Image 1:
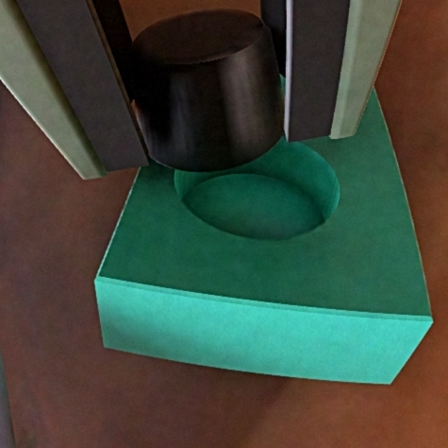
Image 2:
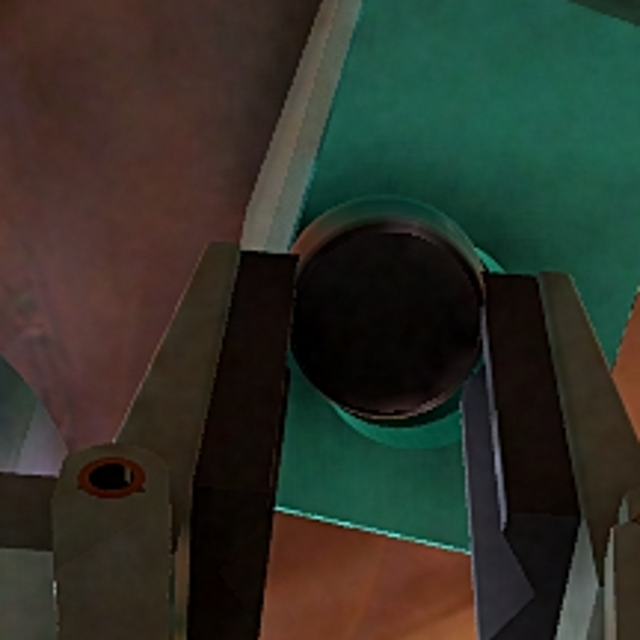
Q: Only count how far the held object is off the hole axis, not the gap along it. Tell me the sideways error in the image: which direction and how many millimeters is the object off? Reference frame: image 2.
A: Left, 7.5 mm

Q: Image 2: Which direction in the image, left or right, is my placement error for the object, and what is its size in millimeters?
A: Left, 7.5 mm

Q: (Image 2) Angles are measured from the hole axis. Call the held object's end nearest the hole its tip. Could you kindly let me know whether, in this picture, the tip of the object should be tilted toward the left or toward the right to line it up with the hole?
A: The tip should be tilted toward the left.

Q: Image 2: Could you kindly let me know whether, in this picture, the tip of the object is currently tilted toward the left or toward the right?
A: The tip is tilted toward the right.

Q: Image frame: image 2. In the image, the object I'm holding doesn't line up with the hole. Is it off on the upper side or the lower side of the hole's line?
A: upper

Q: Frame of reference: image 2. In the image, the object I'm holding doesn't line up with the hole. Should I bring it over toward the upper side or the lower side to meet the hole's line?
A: lower
